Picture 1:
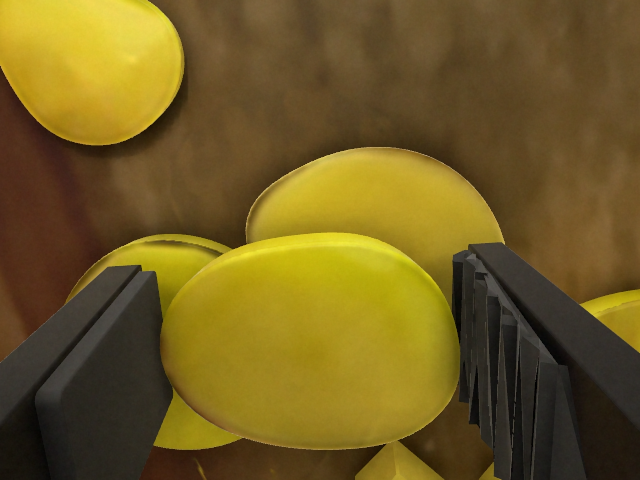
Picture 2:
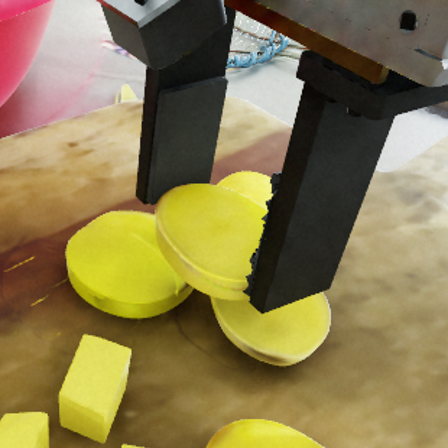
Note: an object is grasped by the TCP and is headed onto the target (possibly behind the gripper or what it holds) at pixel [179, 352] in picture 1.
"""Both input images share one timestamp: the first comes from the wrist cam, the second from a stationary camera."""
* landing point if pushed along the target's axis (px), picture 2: (207, 291)
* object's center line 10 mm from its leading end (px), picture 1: (311, 352)
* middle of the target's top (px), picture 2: (133, 252)
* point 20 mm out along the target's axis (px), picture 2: (138, 212)
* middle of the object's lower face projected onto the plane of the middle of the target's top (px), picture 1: (308, 294)
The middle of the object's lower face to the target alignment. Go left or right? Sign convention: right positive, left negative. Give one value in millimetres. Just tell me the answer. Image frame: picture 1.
-27.3
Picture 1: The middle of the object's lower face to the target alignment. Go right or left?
left
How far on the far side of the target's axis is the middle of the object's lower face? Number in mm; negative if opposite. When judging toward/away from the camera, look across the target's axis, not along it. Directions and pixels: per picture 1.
-21.1
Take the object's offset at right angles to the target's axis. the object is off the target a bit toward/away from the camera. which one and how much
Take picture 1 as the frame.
toward, 21.1 mm
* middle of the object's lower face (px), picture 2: (216, 250)
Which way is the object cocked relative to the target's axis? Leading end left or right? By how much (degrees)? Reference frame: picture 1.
1 degree right
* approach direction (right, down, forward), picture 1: [-0.04, -0.28, 0.96]
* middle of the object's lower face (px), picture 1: (311, 329)
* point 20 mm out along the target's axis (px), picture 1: (162, 396)
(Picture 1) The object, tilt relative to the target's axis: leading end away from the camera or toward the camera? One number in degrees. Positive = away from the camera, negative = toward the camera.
0
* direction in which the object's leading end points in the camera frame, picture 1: [-0.03, -0.28, 0.96]
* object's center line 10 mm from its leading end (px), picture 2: (220, 227)
